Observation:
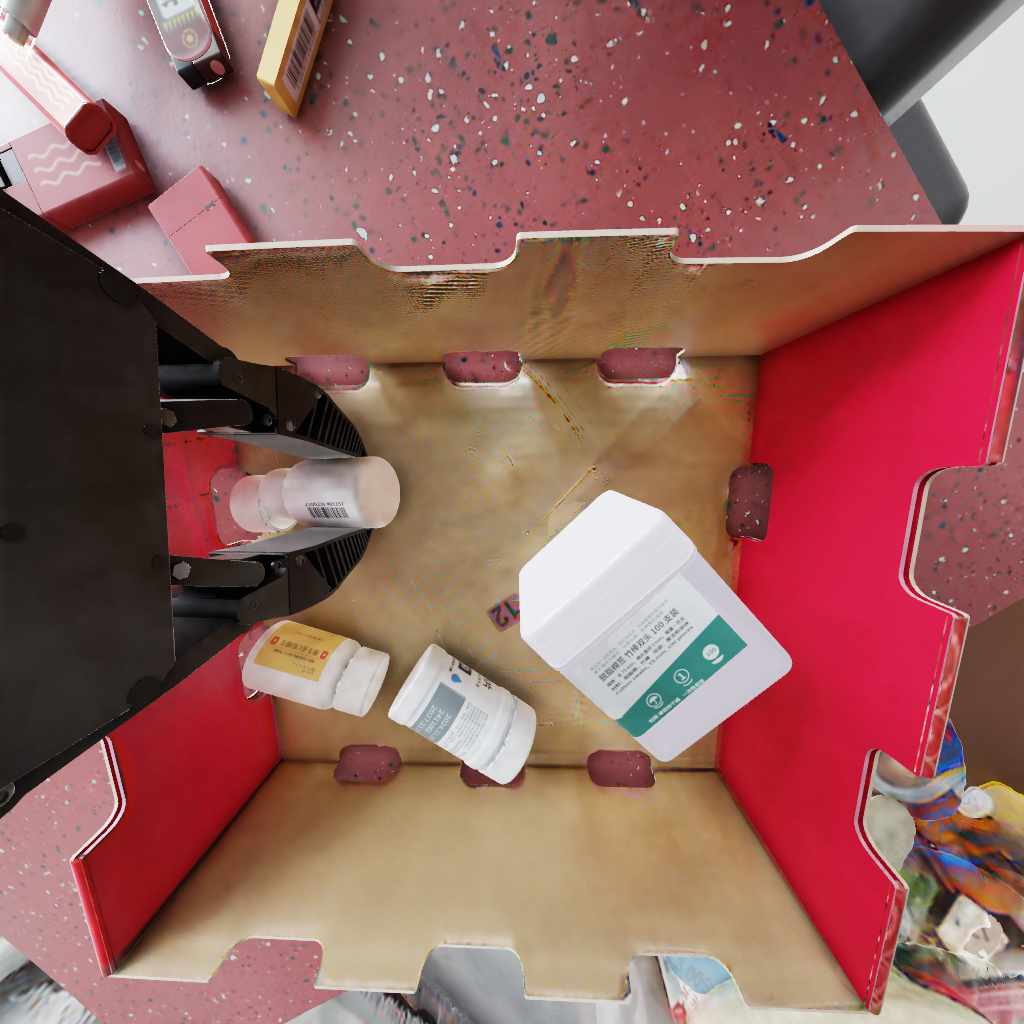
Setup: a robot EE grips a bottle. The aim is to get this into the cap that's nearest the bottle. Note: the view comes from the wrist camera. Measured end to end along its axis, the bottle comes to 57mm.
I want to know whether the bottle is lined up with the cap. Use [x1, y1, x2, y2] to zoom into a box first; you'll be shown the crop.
[180, 350, 410, 580]
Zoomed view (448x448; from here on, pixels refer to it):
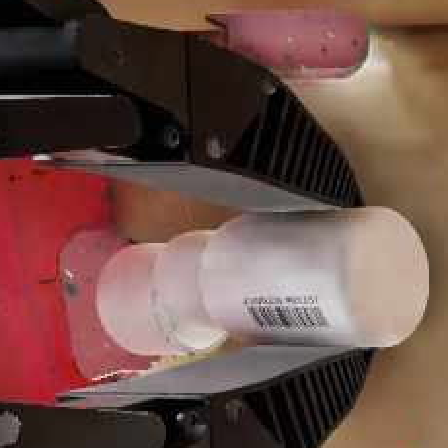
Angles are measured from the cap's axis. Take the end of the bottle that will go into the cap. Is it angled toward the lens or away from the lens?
Away from the lens
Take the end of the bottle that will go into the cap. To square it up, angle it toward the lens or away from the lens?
Toward the lens
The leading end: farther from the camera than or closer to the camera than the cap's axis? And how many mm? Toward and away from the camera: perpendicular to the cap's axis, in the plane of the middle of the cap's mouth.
Closer, 3.0 mm
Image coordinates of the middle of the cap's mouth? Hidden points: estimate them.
[199, 298]
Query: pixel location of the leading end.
[201, 280]
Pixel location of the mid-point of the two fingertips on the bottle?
[326, 278]
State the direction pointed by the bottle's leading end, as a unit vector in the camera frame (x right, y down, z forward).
[-0.97, 0.00, 0.24]
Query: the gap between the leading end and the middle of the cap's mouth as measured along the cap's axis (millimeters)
3.1 mm
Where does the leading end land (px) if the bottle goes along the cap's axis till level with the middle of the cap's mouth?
[190, 281]
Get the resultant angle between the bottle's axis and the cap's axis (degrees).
12 deg
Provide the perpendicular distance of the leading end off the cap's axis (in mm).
5.6 mm
